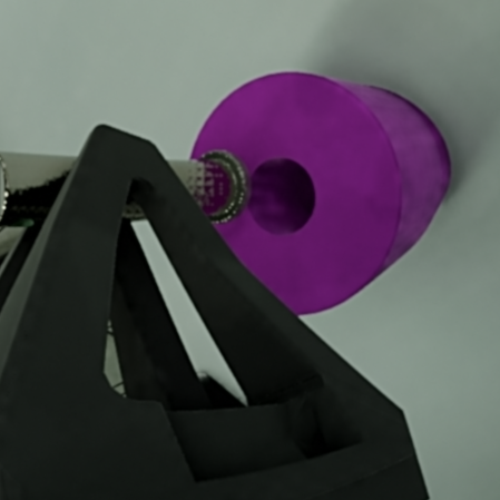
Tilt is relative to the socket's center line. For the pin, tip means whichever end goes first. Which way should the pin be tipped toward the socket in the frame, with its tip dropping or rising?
rising
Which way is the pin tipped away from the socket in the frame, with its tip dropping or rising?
dropping
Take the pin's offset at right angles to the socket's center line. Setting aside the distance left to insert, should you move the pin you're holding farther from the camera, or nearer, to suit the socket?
Nearer
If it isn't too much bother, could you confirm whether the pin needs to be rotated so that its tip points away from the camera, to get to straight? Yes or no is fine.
Yes
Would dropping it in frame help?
Yes
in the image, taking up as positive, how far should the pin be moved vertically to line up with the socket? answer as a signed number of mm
-5 mm
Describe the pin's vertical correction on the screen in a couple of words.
Move it down
